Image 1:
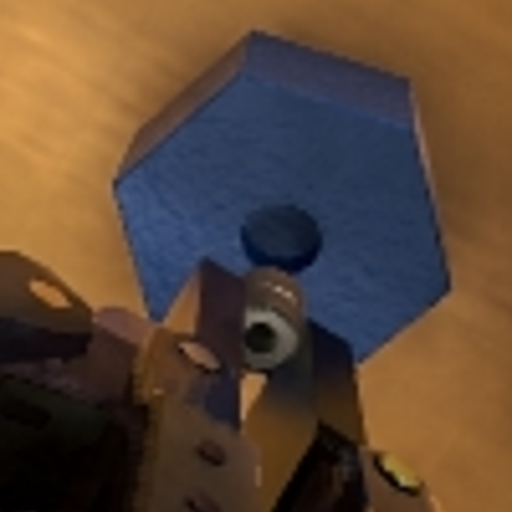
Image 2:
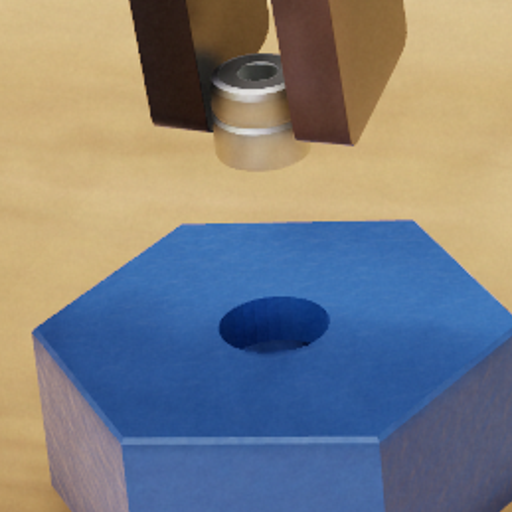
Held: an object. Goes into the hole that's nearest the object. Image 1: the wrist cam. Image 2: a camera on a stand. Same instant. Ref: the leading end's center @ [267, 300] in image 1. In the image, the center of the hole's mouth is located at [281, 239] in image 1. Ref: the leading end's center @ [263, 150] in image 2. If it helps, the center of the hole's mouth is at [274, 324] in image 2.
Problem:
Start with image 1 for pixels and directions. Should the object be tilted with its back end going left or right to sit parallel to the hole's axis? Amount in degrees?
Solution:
right, 1°
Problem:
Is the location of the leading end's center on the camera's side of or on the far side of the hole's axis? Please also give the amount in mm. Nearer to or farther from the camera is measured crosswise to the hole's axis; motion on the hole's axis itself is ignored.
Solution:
camera's side, 3.3 mm
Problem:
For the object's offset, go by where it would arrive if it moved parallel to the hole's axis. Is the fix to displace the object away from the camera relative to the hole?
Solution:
Yes
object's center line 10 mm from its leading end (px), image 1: [260, 339]
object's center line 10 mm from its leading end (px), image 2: [257, 72]
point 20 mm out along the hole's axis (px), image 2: [260, 176]
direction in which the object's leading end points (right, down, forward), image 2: [0.10, 0.86, 0.50]
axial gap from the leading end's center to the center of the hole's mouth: 25.0 mm
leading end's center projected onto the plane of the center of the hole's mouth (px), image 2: [280, 337]
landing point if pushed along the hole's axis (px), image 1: [279, 220]
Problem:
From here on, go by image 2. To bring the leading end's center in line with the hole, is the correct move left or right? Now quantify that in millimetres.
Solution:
left, 0.6 mm
